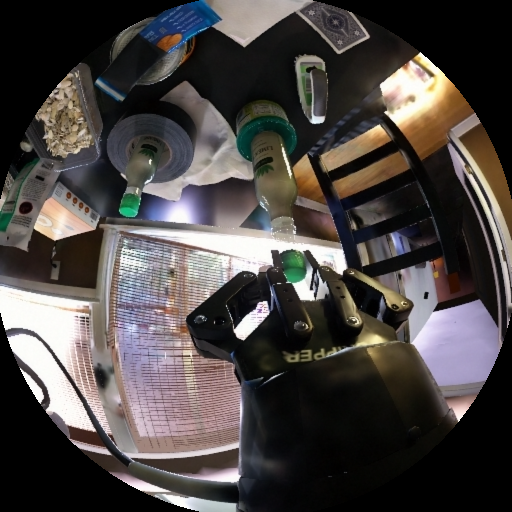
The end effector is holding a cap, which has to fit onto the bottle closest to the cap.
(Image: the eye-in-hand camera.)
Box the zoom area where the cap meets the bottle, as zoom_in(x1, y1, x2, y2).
zoom_in(240, 230, 340, 330)
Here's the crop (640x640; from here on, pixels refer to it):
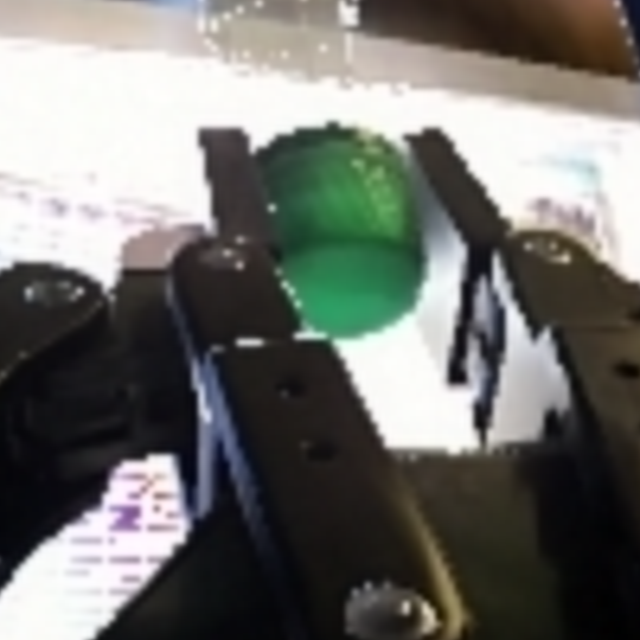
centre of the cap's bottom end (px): [322, 179]
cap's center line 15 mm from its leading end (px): [334, 263]
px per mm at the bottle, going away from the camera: 2.1
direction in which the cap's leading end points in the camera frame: [0.00, -0.76, 0.65]
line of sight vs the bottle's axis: 72 deg
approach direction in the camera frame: [-0.08, -0.95, 0.29]
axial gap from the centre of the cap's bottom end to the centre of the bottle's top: 0.96 cm
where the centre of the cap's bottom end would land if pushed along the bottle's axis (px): [313, 117]

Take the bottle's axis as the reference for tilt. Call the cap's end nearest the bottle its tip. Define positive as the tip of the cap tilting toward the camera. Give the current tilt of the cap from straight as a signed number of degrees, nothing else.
-24

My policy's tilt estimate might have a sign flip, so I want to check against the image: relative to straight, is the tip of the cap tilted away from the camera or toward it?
The tip is tilted away from the camera.

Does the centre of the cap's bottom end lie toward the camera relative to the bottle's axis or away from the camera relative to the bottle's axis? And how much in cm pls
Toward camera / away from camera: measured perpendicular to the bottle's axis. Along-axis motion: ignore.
Can't tell exactly from this view: probably between 0.60 cm toward and 0.70 cm away. A closer look or another angle would help.

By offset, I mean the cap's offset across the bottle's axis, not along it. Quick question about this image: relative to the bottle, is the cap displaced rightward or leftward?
It's displaced rightward.
